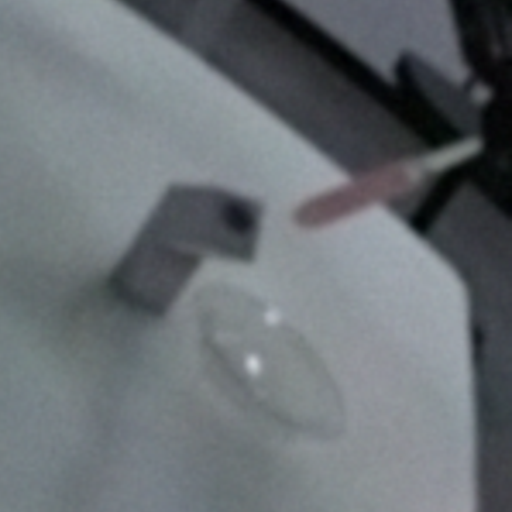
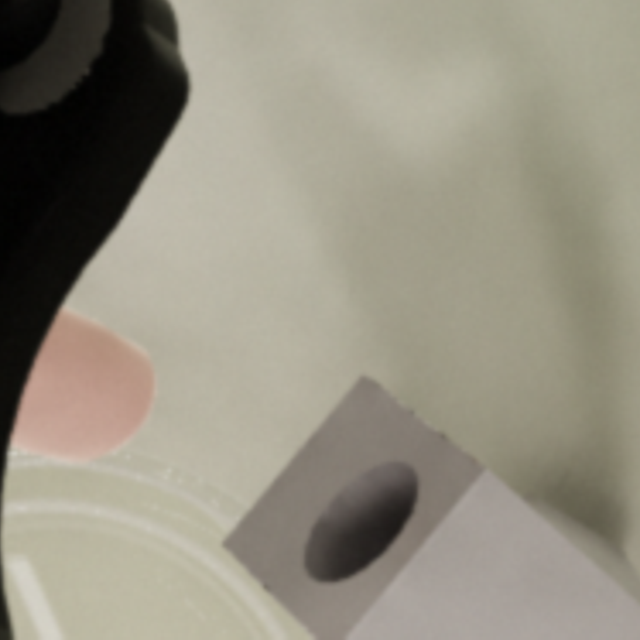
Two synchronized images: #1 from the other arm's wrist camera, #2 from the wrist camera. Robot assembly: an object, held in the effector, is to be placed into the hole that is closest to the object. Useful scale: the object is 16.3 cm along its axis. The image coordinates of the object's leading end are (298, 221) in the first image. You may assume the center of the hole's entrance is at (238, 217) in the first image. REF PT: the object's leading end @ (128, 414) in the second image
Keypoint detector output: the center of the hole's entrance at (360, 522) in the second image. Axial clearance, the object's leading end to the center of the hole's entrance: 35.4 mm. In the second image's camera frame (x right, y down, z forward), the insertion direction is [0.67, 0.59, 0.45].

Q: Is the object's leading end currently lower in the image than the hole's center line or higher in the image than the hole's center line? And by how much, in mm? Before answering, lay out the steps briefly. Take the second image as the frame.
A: Leading end at (128, 414), hole at (360, 522)
Gap along the axis ≈ 35.4 mm
Pushed straight in, it lands at (332, 578)
Its miss has a component of 61.7 px down in the image
Scale that way ≈ 9.03 px/mm
Offset = 61.7 / 9.03 = 6.8 mm
So: 6.8 mm lower

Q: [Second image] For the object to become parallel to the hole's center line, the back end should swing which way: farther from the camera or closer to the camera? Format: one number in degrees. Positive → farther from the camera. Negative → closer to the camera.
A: 20

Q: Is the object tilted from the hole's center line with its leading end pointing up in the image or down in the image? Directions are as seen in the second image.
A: Up

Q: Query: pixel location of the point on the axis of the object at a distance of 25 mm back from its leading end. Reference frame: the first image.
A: (341, 203)

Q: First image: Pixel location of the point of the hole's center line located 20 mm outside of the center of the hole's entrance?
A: (263, 220)

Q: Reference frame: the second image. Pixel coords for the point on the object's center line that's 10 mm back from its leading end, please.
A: (75, 391)

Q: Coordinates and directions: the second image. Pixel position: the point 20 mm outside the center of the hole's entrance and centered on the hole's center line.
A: (251, 431)

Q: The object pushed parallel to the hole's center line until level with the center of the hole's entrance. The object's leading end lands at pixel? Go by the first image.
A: (251, 216)
